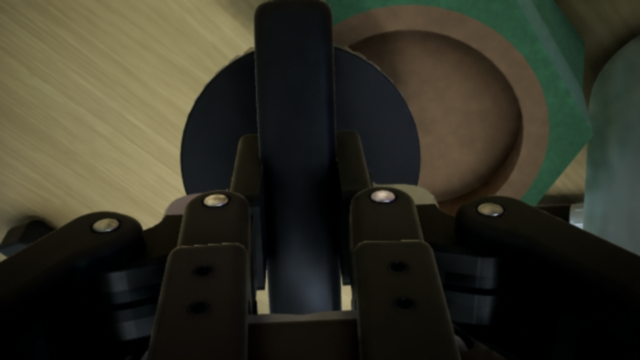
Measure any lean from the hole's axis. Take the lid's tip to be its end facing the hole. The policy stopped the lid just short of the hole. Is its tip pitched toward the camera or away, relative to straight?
Its tip is pitched away from the camera.
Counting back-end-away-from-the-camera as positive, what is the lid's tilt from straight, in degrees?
-20 degrees
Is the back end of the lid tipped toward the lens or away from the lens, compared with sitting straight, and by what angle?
Toward the lens, 20°
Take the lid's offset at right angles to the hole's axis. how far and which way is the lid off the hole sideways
32 mm left
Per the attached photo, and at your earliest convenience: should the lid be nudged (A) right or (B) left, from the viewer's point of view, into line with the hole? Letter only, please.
A
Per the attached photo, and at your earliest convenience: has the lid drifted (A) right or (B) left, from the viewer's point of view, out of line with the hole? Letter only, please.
B
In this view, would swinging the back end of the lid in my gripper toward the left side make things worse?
No
